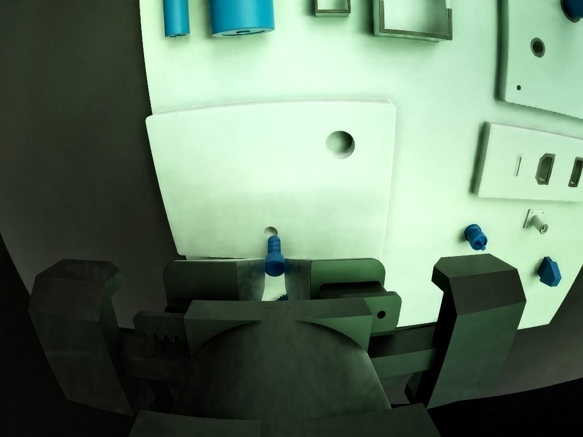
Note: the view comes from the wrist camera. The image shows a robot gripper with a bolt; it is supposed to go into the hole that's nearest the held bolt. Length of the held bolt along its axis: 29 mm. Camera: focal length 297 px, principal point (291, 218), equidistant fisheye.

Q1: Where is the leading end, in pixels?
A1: (274, 240)

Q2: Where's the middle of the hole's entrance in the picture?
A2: (270, 232)

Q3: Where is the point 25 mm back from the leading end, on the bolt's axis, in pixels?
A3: (274, 265)

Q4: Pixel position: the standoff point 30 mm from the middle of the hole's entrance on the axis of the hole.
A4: (262, 260)

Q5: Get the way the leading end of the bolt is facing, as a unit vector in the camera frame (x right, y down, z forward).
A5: [-0.06, -0.51, 0.86]

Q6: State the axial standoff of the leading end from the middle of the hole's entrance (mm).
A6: 2.5 mm

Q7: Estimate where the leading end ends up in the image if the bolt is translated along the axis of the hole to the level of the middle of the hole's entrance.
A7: (274, 238)

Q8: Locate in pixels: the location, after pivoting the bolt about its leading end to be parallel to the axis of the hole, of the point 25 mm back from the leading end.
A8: (267, 264)

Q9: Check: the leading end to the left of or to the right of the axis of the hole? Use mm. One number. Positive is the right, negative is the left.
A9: 3.7

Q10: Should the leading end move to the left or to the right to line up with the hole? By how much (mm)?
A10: Left, 3.7 mm

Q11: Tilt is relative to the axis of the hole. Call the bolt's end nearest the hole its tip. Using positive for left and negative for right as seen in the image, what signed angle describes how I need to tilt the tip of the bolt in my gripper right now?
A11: -10°

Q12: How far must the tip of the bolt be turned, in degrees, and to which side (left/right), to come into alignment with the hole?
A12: 10 degrees, right

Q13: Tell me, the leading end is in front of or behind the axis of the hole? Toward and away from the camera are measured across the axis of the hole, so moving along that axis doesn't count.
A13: Behind

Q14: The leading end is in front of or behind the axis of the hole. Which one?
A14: Behind
